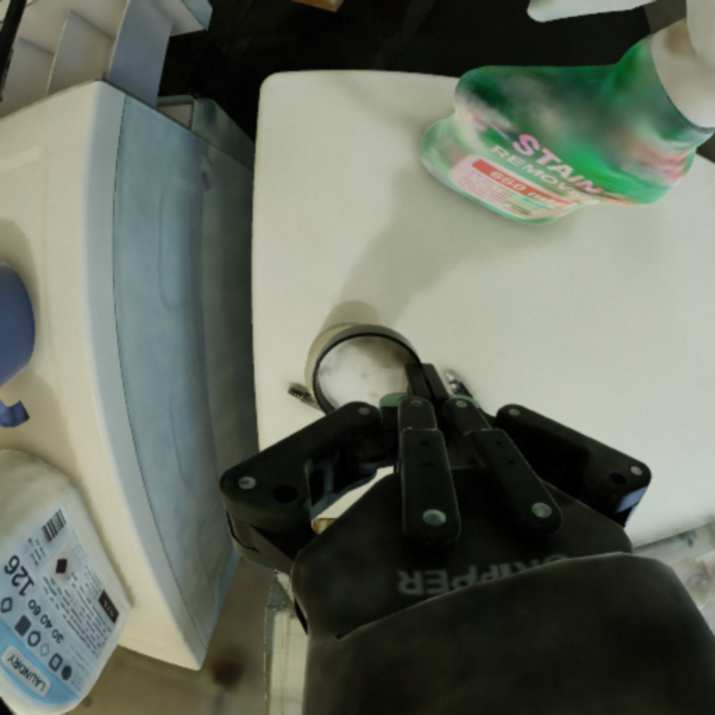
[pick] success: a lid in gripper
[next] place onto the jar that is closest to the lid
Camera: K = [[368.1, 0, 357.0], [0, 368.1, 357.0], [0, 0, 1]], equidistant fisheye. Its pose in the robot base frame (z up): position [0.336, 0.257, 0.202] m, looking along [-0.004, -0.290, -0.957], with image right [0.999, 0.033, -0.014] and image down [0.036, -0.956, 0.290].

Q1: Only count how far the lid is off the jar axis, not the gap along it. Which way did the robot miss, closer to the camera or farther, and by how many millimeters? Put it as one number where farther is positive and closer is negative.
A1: -3.2 mm

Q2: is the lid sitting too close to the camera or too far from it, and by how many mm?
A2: too close to the camera, 3.2 mm

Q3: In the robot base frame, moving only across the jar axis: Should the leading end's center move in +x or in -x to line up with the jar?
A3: -x

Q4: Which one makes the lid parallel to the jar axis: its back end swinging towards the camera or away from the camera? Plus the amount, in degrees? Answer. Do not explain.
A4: Towards, 5 degrees

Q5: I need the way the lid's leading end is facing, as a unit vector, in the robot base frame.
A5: [-0.01, 0.09, -1.00]

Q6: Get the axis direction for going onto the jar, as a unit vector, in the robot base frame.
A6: [0.00, 0.00, -1.00]

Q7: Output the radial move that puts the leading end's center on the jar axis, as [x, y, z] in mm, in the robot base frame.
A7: [-9.7, -3.2, 0.0]

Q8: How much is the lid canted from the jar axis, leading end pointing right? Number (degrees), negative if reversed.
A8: -1

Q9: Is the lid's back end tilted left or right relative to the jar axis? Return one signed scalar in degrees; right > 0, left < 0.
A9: +1

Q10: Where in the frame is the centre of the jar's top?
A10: (348, 377)

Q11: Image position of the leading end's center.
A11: (368, 373)

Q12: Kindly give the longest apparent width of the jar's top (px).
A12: 89 px

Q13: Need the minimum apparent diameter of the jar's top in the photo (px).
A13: 82 px

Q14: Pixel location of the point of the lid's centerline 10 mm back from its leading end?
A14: (369, 383)

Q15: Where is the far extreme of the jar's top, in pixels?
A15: (347, 417)

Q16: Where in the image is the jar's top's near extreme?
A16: (349, 333)

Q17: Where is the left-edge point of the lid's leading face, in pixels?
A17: (315, 372)

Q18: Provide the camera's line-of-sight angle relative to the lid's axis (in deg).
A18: 25 degrees

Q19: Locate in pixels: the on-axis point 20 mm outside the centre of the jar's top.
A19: (346, 392)

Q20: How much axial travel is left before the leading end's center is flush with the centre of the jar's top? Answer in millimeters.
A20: 2.8 mm

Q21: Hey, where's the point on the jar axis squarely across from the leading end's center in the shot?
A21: (348, 379)

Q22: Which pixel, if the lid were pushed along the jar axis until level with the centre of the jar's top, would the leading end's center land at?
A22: (368, 371)

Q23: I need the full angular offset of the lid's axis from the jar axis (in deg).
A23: 5 degrees
